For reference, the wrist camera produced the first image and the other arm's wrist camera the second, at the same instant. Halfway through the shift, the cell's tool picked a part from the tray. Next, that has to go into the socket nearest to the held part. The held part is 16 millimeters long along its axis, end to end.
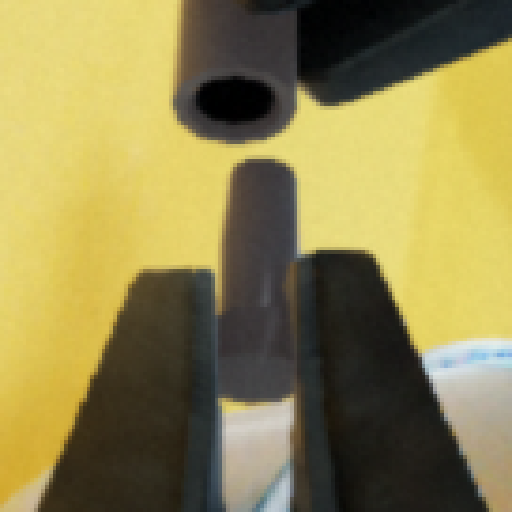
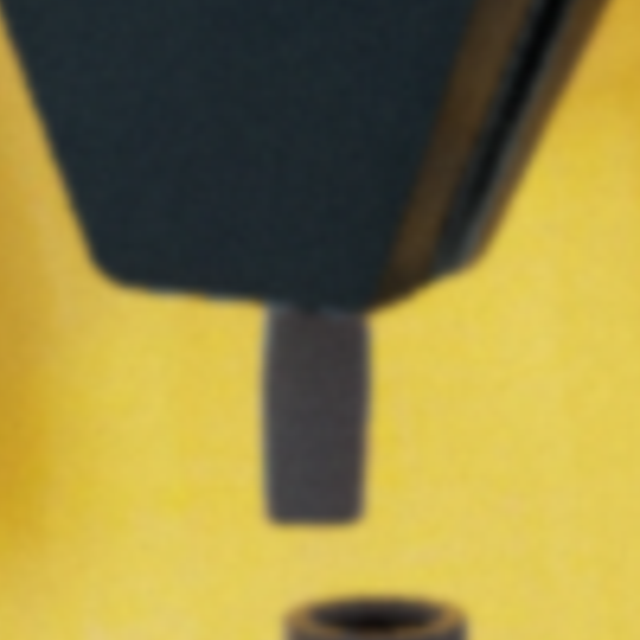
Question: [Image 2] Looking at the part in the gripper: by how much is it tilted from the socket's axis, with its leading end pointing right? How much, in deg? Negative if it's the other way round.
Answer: +1

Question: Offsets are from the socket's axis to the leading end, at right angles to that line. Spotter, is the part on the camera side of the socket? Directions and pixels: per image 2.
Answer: Yes

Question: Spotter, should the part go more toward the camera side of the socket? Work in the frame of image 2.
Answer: No

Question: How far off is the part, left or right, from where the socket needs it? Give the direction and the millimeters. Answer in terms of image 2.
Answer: 2.9 mm left

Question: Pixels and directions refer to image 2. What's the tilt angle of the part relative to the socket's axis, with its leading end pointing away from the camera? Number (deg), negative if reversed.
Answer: 0
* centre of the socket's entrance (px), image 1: (235, 106)
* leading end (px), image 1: (262, 178)
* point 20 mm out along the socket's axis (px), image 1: (218, 351)
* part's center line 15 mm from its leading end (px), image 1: (254, 366)
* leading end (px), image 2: (314, 518)
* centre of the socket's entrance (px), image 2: (375, 617)
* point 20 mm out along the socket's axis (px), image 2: (384, 179)
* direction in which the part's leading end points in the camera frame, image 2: [-0.01, 1.00, -0.07]
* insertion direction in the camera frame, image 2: [-0.02, 1.00, -0.07]
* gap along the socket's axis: 4.6 mm
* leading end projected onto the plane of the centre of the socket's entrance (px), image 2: (312, 620)
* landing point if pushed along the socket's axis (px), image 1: (265, 126)
